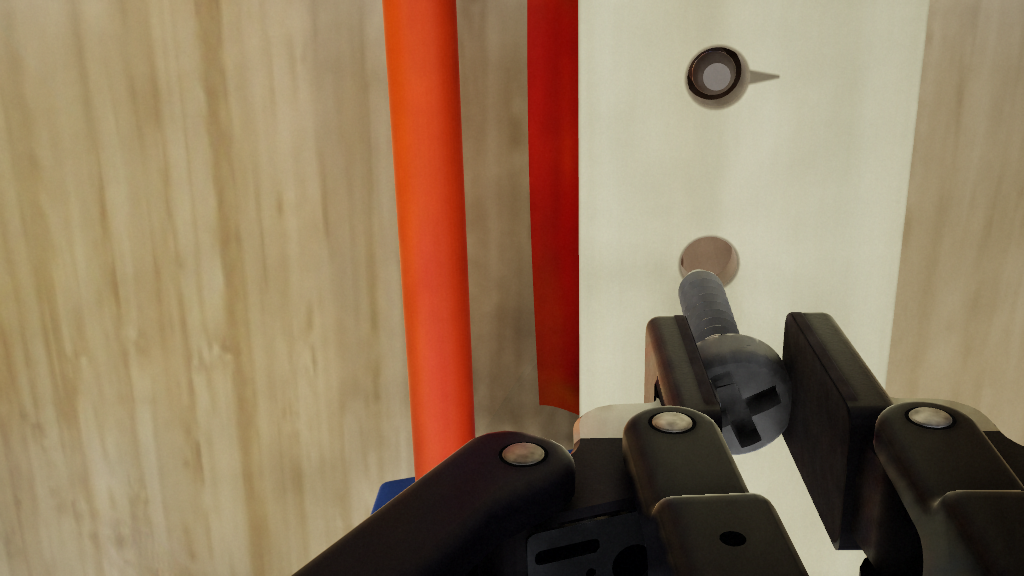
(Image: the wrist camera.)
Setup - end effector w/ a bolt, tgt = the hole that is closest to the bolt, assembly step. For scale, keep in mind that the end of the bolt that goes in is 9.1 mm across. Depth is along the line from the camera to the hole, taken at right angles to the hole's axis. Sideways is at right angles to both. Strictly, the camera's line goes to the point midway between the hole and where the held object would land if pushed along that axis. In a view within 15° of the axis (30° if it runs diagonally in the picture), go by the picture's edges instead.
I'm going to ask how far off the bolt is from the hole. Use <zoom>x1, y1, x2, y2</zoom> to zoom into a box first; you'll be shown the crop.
<zoom>620, 200, 810, 390</zoom>
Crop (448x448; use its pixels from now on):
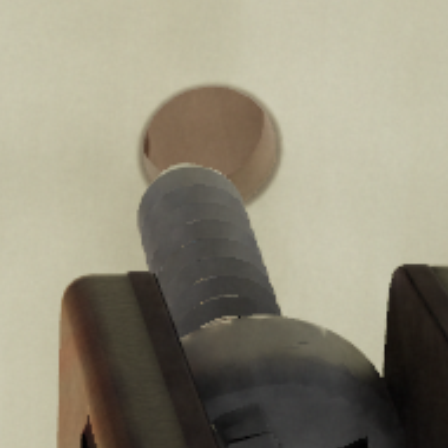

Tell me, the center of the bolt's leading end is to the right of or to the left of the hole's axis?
left

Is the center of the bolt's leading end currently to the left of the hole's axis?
yes

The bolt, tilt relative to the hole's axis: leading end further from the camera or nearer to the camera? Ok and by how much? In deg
4° nearer

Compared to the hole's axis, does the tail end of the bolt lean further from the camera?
yes

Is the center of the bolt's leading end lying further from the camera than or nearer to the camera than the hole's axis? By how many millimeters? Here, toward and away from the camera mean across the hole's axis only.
2 mm nearer

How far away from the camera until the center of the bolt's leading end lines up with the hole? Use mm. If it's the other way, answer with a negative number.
2

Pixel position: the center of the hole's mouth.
(210, 151)

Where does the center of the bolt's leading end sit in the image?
(183, 192)

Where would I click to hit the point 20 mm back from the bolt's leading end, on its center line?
(214, 297)

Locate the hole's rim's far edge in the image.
(229, 209)

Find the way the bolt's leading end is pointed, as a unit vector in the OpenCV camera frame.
[0.04, -0.42, 0.91]

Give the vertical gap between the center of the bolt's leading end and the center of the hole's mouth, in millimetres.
13

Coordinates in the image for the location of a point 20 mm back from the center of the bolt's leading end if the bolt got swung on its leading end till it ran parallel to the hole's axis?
(211, 281)

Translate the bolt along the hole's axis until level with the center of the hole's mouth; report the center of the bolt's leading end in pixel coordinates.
(168, 142)
